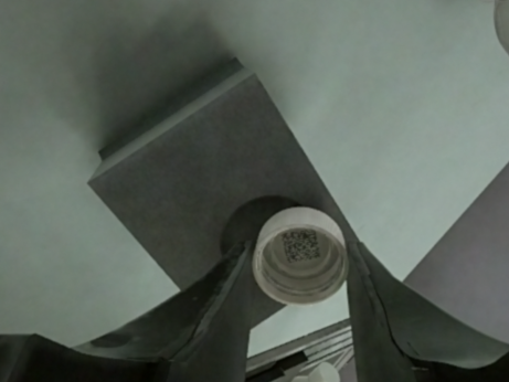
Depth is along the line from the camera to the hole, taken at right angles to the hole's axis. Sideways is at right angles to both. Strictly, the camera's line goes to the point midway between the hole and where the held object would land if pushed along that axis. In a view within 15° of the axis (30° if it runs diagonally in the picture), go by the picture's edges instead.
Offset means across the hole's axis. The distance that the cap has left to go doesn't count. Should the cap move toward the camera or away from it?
toward
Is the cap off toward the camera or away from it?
away
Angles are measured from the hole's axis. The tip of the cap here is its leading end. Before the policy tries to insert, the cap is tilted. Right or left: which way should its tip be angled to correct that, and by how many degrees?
Left, 15 degrees
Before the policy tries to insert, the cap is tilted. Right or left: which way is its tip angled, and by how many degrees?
Right, 15 degrees
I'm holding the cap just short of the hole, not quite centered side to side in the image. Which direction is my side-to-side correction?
Leftward.
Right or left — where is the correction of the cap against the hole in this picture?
Left
